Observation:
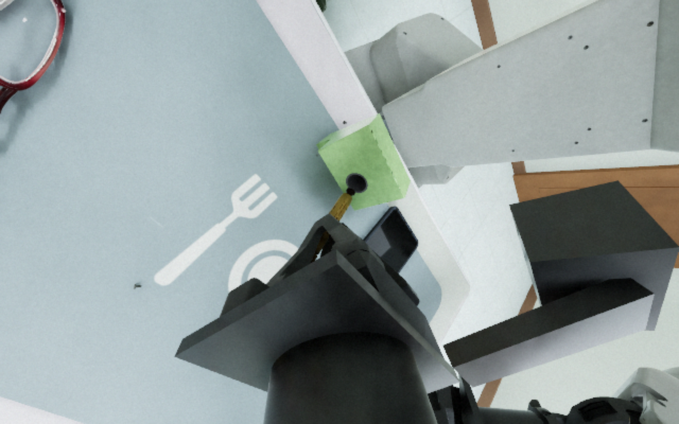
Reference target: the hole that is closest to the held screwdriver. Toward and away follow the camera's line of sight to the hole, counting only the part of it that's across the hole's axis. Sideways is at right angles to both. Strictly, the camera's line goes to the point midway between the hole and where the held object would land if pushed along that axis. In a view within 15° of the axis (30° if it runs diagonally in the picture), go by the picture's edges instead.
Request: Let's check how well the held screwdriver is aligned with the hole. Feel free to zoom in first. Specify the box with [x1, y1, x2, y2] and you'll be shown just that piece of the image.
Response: [300, 130, 410, 240]
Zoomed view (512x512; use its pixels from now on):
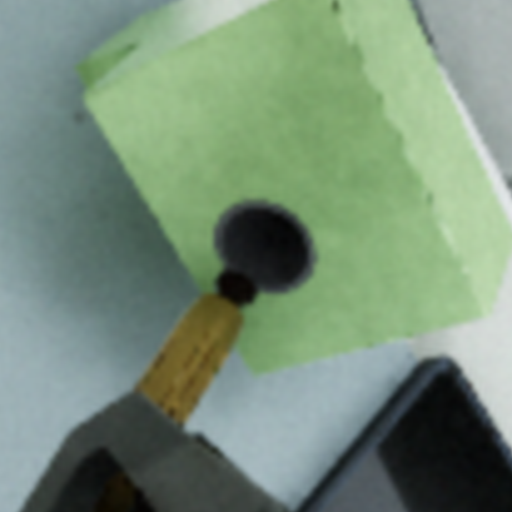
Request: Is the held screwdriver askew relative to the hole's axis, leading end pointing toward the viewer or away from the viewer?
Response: Toward
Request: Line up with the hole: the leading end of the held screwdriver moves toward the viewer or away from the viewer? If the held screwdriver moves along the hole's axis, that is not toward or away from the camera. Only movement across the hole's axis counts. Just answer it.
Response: Toward
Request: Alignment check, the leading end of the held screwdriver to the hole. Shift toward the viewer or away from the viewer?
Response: Toward
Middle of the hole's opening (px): (264, 248)
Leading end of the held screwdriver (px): (238, 284)
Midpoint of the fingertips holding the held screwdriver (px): (138, 437)
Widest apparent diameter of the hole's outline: 91 px
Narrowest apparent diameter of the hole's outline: 74 px
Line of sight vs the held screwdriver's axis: 57°
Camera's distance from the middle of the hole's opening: 18.7 cm
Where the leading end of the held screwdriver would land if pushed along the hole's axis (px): (241, 280)
